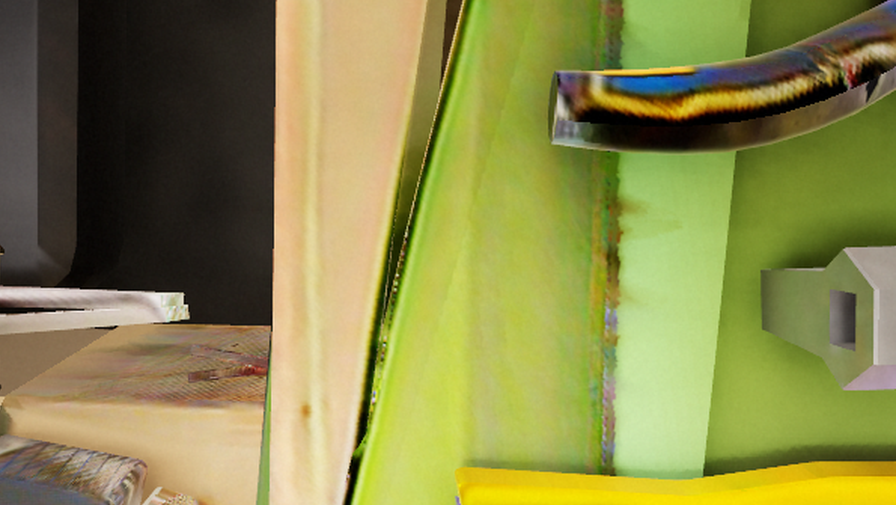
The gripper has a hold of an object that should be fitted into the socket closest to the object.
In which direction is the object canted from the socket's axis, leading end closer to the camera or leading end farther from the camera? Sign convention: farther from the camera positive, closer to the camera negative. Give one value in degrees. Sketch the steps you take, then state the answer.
If it were straight, the object would be seen about 102° from end-on
It's seen about 122° from end-on
Its back end leans 122 - 102 = 20° farther from the camera, so its leading end points closer to the camera
Final answer: -20

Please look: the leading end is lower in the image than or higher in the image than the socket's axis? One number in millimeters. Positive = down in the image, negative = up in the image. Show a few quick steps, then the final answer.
Leading end at [177, 307], socket at [842, 319]
Gap along the axis ≈ 99.5 mm
Pushed straight in, it lands at [860, 290]
Its miss has a component of 28.6 px up in the image
Scale that way ≈ 6.69 px/mm
Offset = 28.6 / 6.69 = 4.3 mm
Final answer: -4.3

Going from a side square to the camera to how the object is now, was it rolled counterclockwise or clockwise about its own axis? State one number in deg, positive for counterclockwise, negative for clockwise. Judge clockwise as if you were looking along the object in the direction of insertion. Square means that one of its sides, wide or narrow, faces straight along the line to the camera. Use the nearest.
-3

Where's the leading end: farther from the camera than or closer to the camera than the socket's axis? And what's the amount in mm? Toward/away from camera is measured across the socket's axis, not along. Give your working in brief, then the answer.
Leading end at [177, 307], socket at [842, 319]
Gap along the axis ≈ 99.5 mm
Pushed straight in, it lands at [860, 290]
Its miss has a component of 19.9 px closer to the camera
Scale that way ≈ 3.27 px/mm
Offset = 19.9 / 3.27 = 6.1 mm
Final answer: 6.1 mm closer

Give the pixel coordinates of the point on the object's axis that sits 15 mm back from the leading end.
[88, 310]

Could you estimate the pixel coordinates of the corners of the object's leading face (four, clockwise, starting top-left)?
[165, 294], [187, 292], [189, 319], [166, 322]

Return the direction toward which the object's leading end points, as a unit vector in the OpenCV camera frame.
[0.95, -0.04, -0.31]

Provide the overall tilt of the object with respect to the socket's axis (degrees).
20
